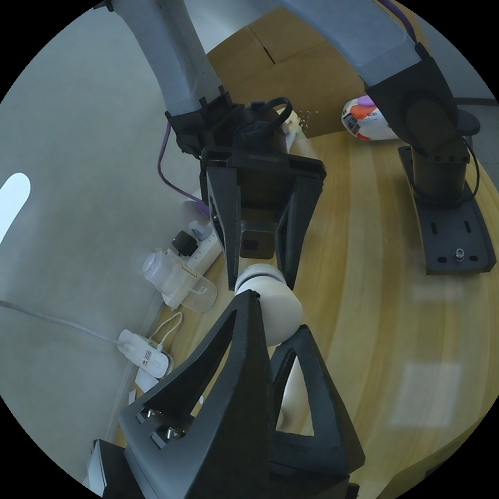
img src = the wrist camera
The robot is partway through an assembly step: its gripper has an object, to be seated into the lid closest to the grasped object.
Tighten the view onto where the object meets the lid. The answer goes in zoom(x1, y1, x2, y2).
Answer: zoom(210, 250, 320, 360)
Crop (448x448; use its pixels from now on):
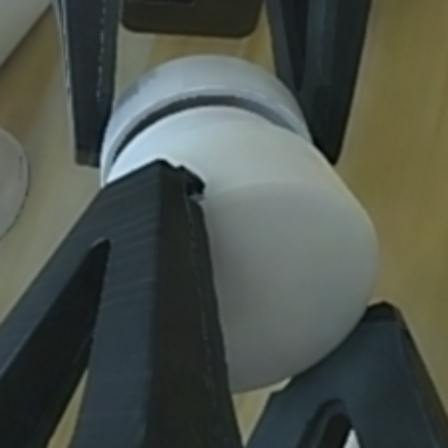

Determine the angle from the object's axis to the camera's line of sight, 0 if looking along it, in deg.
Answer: 35.6°

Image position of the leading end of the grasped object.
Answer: (203, 196)

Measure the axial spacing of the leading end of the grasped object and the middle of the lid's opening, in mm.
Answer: 9 mm

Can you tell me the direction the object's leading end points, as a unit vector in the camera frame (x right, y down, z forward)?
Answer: [-0.20, -0.31, 0.93]

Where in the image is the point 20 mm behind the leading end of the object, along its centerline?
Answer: (243, 281)

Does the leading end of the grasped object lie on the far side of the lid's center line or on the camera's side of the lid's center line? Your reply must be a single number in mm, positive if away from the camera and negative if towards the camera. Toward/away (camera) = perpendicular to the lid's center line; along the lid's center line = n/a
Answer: -4

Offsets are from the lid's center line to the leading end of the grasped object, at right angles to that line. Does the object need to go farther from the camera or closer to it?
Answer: Farther from the camera, by 4 mm.

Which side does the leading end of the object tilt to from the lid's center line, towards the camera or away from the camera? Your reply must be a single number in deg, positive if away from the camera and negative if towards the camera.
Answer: 3.2

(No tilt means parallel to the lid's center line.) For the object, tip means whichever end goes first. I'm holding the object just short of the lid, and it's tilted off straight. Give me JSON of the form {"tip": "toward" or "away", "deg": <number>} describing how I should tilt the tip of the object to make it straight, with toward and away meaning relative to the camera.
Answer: {"tip": "toward", "deg": 3.2}

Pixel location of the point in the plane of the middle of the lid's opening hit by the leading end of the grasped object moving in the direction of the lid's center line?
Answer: (199, 162)

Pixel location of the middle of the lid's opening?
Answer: (209, 180)
